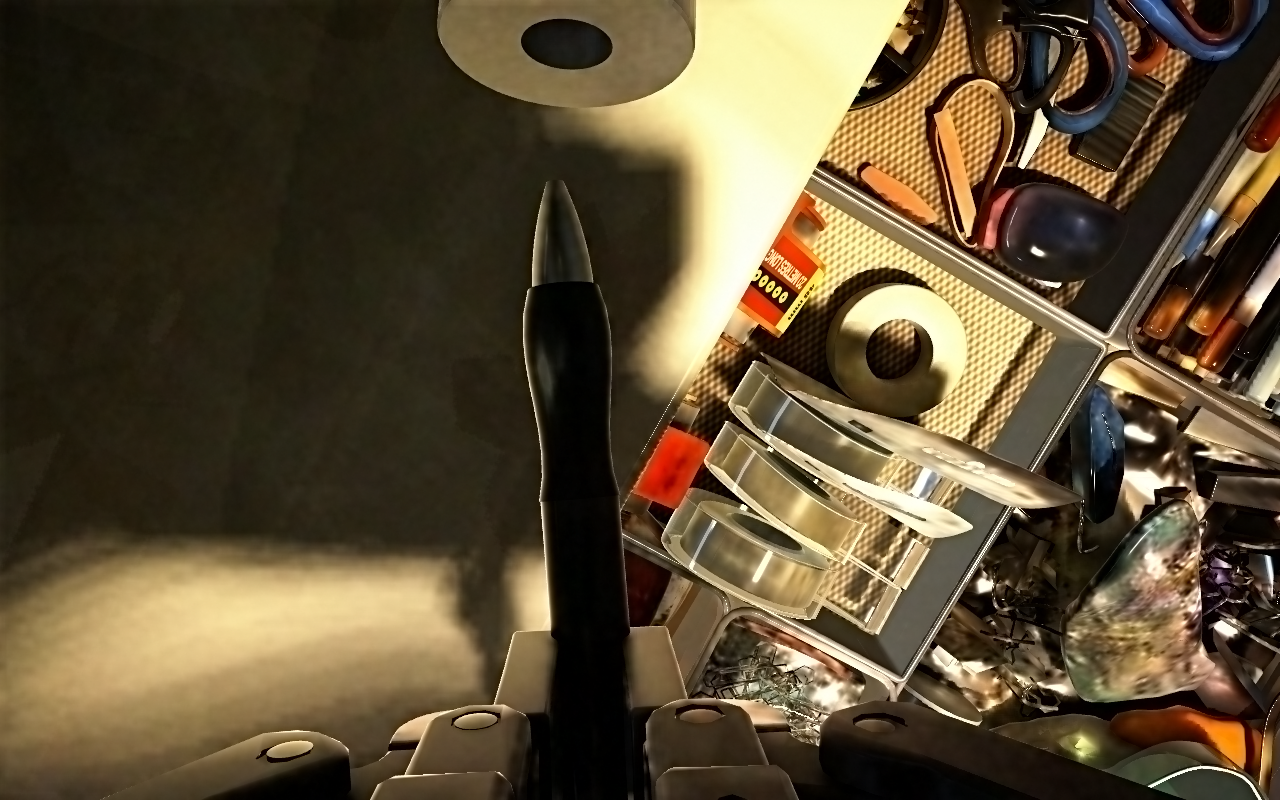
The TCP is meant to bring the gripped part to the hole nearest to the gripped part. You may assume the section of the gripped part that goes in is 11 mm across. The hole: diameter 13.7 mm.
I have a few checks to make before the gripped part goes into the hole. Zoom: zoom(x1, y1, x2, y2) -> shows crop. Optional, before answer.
zoom(270, 0, 820, 550)
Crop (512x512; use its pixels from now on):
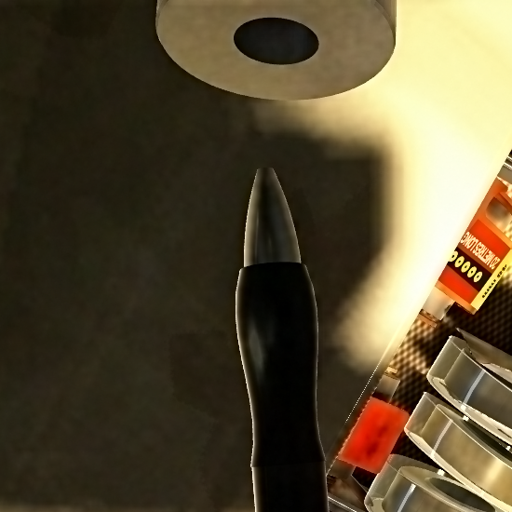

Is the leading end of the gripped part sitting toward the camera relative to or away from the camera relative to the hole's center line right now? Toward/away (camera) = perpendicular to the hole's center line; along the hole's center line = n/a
Away

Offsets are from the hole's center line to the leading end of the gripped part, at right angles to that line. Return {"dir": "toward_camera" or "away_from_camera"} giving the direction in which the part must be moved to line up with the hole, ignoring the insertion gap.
{"dir": "toward_camera"}

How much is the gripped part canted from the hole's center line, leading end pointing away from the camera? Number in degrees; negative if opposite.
-9

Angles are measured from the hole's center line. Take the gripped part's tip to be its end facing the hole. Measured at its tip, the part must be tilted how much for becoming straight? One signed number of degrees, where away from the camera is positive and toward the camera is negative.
+9°

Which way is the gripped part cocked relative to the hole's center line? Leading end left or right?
Left

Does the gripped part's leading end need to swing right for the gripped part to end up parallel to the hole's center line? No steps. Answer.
Yes

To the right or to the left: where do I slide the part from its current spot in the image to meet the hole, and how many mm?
To the right, 0.7 mm

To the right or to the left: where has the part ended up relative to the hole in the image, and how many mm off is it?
To the left, 0.7 mm

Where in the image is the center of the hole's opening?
x=276, y=42

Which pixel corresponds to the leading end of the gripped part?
x=265, y=167

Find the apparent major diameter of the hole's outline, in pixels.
86 px

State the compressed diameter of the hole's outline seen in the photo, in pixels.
47 px

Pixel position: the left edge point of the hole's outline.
x=233, y=38

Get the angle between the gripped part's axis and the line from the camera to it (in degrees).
74°

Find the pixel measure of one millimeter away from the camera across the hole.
3.4

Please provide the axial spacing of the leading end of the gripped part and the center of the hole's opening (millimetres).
19.1 mm

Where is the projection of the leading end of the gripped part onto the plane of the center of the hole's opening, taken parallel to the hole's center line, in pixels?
x=271, y=62

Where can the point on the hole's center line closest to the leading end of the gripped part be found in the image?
x=270, y=151
